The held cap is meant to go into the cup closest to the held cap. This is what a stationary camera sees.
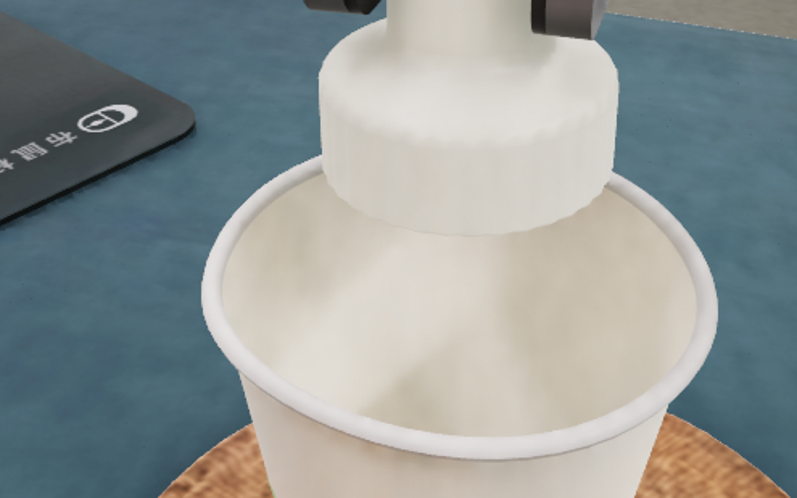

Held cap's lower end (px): [467, 158]
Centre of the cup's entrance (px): [463, 260]
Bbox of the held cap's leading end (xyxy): [322, 93, 611, 238]
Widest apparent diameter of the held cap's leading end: 289 px
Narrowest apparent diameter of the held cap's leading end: 145 px
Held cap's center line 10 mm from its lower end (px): [468, 88]
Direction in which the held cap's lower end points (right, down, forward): [0.00, 0.75, 0.66]
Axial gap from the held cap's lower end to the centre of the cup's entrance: 14.4 mm
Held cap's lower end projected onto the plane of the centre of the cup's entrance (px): [464, 247]
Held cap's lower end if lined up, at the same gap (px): [466, 171]
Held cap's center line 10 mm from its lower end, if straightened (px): [469, 89]

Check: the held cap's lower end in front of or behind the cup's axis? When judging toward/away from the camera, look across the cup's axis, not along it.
Behind

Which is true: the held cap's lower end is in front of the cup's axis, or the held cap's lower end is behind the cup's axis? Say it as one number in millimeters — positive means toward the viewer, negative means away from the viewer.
-3.2

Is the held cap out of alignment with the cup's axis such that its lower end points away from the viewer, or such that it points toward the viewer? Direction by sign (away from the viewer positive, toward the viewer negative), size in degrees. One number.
-1
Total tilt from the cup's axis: 1 degree
